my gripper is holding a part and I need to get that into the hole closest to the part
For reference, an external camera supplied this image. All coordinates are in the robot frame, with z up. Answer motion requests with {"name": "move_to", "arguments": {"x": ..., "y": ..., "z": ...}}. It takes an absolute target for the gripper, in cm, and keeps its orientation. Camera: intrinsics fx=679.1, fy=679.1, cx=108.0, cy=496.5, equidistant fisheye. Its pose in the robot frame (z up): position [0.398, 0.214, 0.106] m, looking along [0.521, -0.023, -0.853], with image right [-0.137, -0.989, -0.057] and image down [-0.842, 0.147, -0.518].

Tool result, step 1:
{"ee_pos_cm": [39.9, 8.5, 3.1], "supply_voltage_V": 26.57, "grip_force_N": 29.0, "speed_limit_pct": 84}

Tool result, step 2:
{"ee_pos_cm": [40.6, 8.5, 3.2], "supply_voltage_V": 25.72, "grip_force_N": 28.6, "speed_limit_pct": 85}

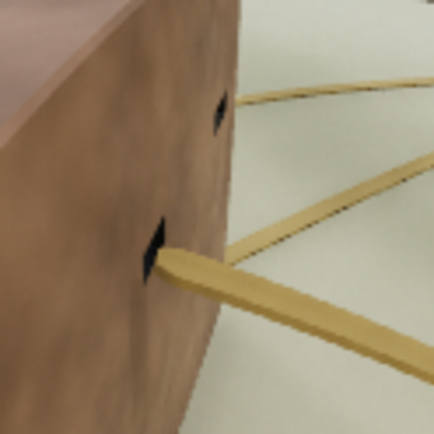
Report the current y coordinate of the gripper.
8.5 cm
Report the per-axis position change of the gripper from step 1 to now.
[0.7, 0.0, 0.1]
